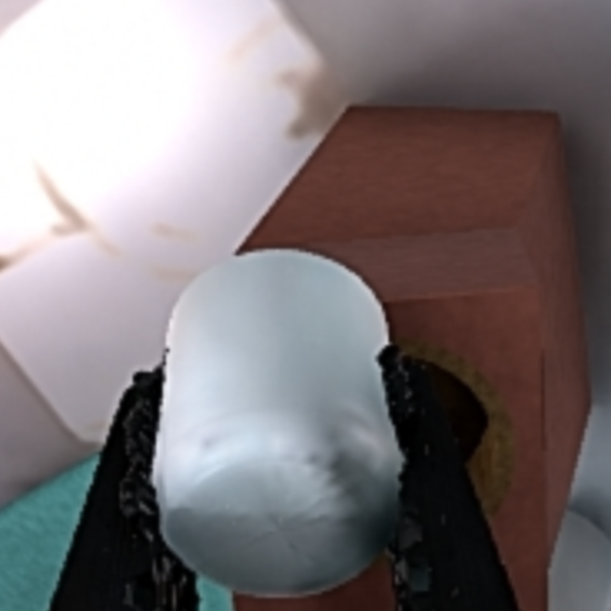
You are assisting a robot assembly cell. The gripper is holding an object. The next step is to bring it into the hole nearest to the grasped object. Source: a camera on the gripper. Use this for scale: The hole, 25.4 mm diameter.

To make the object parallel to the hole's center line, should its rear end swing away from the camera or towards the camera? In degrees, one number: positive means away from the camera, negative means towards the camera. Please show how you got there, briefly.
Leading end at (277, 341)
20 mm back along its center line: (278, 471)
If it were straight, that would be at (250, 408)
The difference has a component of 61.8 px away from the camera
At about 9.91 px/mm, that's 61.8 / 9.91 = 6.2 mm
Its rear end leans asin(6.2 / 20) = 18° that way, so its leading end points towards the camera
So: -18
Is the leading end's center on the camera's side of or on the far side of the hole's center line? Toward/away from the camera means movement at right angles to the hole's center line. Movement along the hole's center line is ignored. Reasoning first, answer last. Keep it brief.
Leading end at (277, 341), hole at (387, 457)
Gap along the axis ≈ 7.3 mm
Pushed straight in, it lands at (285, 322)
Its miss has a component of 112.0 px towards the camera
Scale that way ≈ 8.12 px/mm
Offset = 112.0 / 8.12 = 13.8 mm
So: camera's side
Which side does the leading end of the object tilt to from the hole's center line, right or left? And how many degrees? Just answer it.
left, 10 degrees
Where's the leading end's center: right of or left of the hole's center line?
left
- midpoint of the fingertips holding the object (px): (278, 386)
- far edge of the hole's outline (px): (364, 550)
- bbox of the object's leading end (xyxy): [168, 250, 387, 422]
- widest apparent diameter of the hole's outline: 218 px
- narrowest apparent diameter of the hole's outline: 197 px
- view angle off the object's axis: 38 degrees
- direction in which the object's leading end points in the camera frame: [0.03, -0.47, 0.88]
